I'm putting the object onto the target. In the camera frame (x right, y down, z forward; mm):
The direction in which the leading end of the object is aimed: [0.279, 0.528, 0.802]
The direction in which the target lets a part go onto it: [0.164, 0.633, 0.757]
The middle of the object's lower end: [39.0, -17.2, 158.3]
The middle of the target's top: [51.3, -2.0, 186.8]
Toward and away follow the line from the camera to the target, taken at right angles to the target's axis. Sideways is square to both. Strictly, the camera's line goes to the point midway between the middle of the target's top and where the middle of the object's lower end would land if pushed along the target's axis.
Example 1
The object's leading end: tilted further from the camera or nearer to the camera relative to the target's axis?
Further
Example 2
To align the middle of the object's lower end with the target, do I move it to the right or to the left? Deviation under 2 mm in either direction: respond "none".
Right
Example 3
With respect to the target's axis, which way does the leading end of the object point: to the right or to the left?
Right
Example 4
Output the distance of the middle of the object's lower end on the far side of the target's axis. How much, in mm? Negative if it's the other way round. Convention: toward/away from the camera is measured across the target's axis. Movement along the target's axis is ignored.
-7.8
